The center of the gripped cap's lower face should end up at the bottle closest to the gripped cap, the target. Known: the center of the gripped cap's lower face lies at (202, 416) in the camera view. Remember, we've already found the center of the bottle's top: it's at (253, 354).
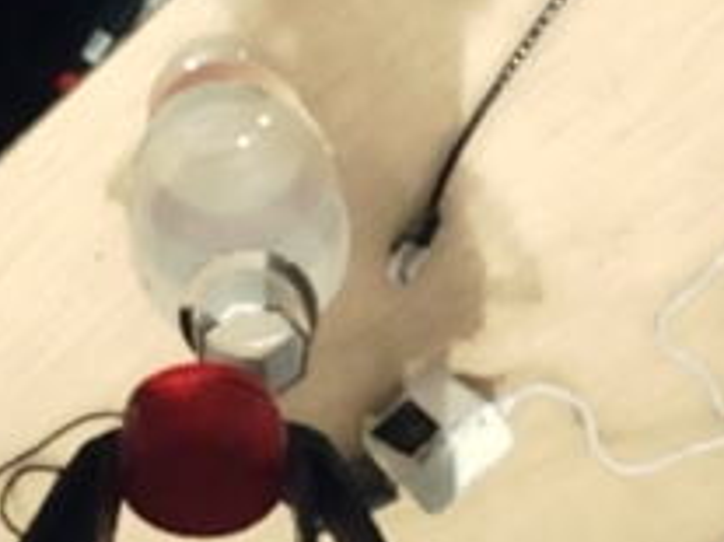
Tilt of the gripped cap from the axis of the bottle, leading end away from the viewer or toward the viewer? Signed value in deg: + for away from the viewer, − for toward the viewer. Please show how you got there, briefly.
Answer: If it were straight, the gripped cap would be seen about 38° from end-on
It's seen about 51° from end-on
Its rear end leans 51 - 38 = 13° away from the viewer, so its leading end points toward the viewer
Answer: -13

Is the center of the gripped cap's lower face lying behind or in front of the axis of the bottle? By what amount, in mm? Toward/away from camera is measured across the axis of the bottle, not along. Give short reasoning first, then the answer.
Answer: Leading end at (202, 416), bottle at (253, 354)
Gap along the axis ≈ 18.9 mm
Pushed straight on, it lands at (201, 359)
Its miss has a component of 0.5 px away from the viewer
Scale that way ≈ 3.99 px/mm
Offset = 0.5 / 3.99 = 0.1 mm
Answer: 0.1 mm behind

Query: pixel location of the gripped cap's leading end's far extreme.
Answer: (208, 466)

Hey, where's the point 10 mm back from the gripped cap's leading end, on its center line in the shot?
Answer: (202, 461)

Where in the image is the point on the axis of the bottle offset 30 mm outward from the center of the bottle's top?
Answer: (265, 451)

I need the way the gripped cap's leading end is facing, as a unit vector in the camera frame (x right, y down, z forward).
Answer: [-0.01, -0.52, 0.85]
